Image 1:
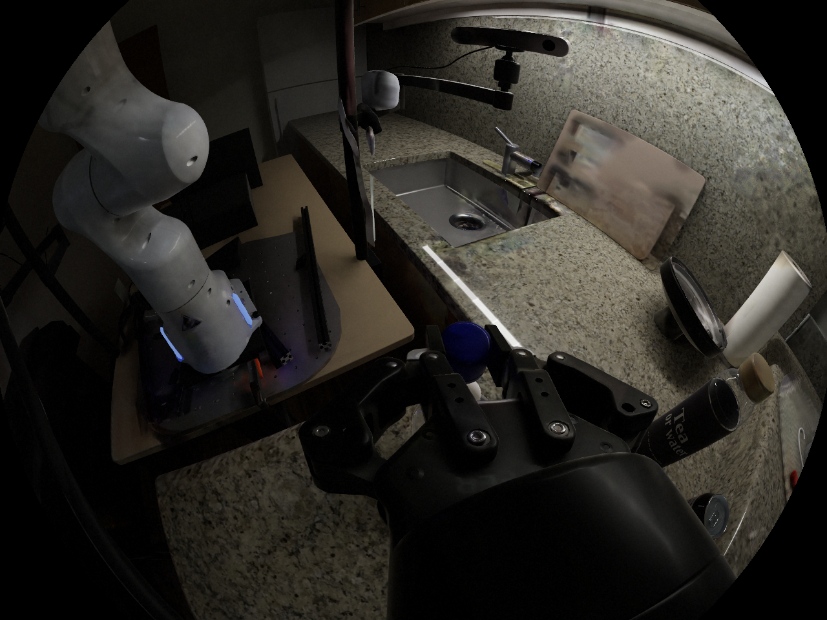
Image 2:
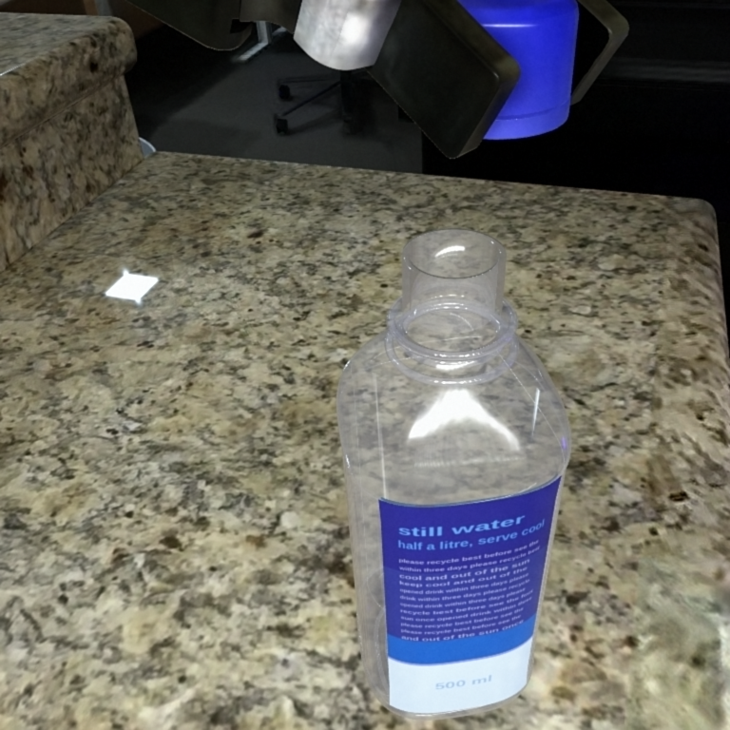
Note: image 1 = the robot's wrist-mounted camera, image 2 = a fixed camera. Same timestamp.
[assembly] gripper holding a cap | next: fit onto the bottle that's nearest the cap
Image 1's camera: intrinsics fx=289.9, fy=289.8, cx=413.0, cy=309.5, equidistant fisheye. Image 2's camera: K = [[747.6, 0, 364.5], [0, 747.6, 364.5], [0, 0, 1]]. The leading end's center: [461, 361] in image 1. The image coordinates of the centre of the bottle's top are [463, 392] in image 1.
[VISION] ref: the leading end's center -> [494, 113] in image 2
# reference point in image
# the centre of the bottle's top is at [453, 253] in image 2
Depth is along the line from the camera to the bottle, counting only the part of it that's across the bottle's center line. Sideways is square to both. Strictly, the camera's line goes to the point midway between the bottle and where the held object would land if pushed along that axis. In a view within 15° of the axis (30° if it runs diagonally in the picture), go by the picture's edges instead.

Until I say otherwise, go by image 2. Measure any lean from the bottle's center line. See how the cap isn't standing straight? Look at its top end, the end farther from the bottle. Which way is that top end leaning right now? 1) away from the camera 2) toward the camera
1
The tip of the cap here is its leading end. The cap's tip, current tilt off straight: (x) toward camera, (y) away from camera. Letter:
x
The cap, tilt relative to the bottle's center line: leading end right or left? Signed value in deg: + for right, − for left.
0
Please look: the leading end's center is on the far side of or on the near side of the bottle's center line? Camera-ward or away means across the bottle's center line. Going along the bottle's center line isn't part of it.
far side
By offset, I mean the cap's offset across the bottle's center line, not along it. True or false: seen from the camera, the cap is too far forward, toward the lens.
False
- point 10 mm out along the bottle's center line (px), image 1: [465, 385]
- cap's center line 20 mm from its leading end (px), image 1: [465, 343]
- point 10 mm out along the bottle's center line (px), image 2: [454, 216]
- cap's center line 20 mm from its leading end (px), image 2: [500, 12]
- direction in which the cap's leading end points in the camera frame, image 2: [0.04, 0.80, 0.60]
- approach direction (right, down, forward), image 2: [0.05, 0.78, 0.63]
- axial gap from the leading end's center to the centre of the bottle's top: 34 mm
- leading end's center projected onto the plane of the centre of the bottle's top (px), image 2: [486, 250]
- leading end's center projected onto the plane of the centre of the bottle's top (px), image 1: [454, 386]
